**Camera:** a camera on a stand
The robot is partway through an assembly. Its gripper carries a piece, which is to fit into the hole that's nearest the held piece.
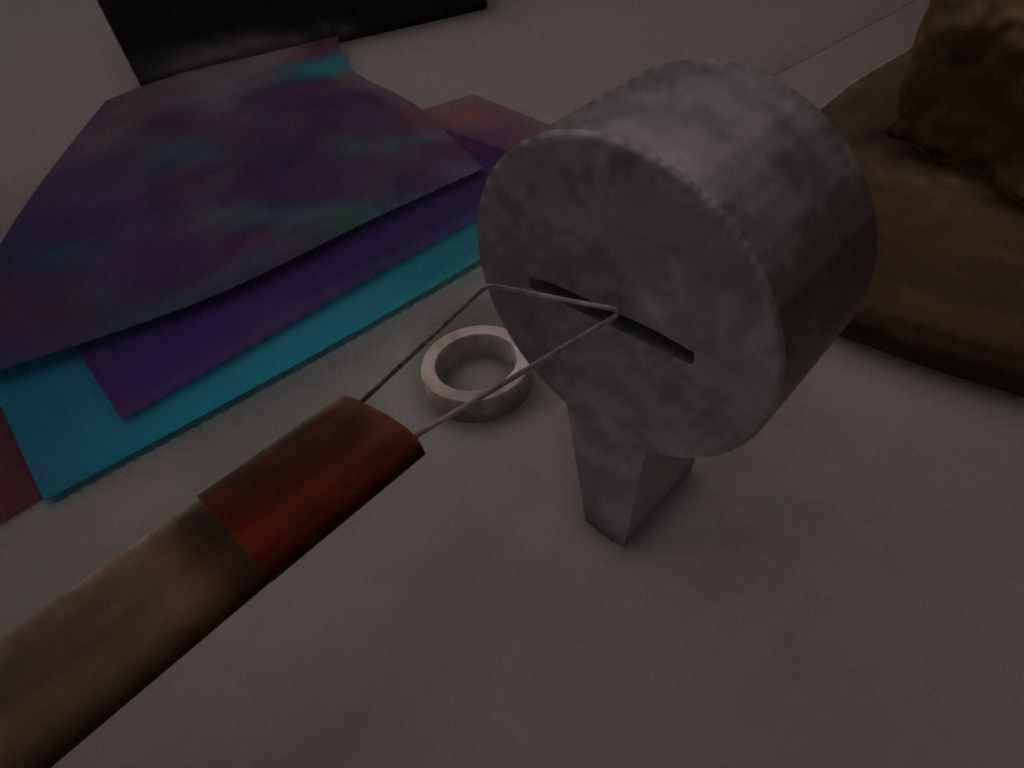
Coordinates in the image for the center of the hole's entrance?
(604,315)
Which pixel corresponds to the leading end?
(550,294)
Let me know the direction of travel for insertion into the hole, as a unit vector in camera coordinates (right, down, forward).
[0.68, -0.57, 0.46]
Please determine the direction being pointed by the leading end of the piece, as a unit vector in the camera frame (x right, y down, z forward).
[0.67, -0.57, 0.47]
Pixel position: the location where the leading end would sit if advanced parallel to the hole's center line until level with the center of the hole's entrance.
(561,286)
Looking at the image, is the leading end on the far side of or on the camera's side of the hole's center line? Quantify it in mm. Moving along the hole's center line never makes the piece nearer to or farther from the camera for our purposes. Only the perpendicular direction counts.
far side, 5.8 mm
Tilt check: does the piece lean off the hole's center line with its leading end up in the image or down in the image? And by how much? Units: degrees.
0°
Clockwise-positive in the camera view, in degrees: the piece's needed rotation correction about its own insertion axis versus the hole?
14°
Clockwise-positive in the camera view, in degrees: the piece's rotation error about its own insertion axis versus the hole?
-14°
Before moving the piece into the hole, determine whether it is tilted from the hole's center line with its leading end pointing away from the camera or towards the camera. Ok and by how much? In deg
away, 1°
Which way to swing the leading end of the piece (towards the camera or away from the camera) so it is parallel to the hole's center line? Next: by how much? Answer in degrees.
towards, 1°
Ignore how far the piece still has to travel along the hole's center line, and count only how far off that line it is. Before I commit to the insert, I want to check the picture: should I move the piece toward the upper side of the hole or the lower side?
Move it toward the lower side in the picture.
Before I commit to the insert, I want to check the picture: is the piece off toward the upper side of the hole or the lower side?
It's off toward the upper side in the picture.
